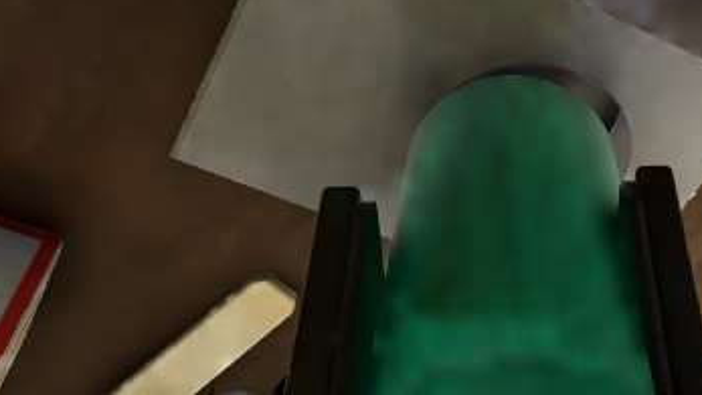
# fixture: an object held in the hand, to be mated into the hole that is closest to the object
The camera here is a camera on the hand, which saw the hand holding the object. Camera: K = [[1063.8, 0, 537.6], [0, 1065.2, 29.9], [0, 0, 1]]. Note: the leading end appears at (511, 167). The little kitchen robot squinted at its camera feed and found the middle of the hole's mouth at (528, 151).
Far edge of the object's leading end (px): (514, 256)
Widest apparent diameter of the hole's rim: 208 px
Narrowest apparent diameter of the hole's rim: 166 px
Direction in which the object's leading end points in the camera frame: [-0.03, -0.36, 0.93]
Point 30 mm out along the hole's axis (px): (534, 299)
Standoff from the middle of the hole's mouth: 6 mm
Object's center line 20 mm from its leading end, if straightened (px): (513, 266)
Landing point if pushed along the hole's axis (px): (510, 143)
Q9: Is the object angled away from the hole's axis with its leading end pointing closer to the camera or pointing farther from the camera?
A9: Farther
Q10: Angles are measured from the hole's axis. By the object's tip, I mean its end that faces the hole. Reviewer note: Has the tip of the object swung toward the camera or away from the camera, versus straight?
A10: The tip has swung 9° away from the camera.
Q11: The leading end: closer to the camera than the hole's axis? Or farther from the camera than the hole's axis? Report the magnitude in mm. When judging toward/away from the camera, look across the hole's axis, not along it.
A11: 2 mm closer
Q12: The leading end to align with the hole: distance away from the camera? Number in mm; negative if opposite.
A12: 2
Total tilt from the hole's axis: 9 deg
